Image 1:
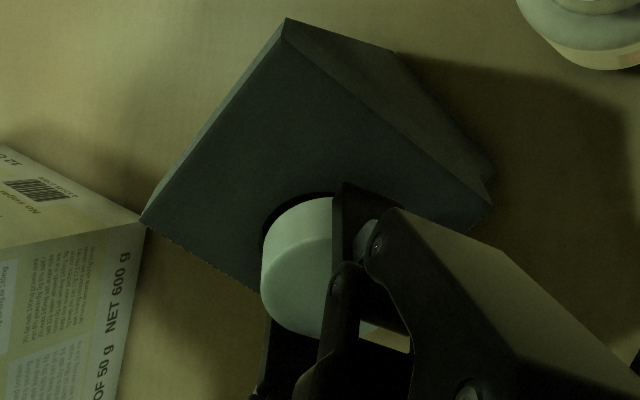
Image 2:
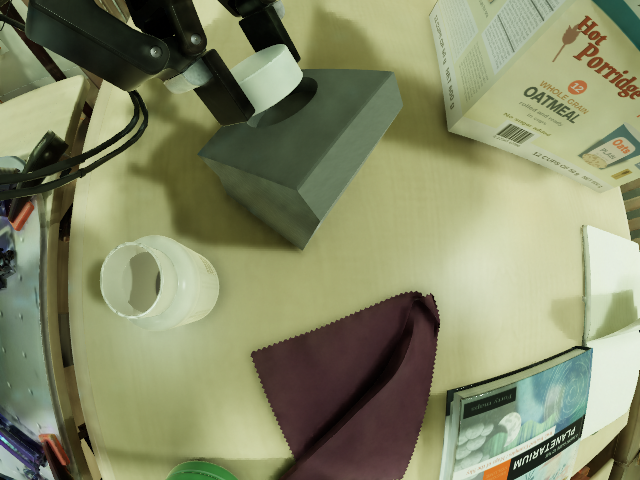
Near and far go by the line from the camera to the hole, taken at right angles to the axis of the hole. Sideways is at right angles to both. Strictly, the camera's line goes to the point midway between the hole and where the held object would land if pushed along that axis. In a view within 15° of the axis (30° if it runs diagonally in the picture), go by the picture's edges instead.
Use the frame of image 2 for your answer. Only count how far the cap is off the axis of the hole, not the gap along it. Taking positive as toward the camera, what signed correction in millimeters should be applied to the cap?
-4.9 mm
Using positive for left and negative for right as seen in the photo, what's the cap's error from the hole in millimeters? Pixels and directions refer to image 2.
+4.7 mm
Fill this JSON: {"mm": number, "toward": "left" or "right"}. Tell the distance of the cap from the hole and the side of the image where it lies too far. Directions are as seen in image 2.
{"mm": 4.7, "toward": "left"}
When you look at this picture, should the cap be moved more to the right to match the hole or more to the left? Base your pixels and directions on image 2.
right
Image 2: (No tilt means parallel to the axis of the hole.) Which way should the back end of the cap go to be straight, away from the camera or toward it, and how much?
Toward the camera, 5 degrees.
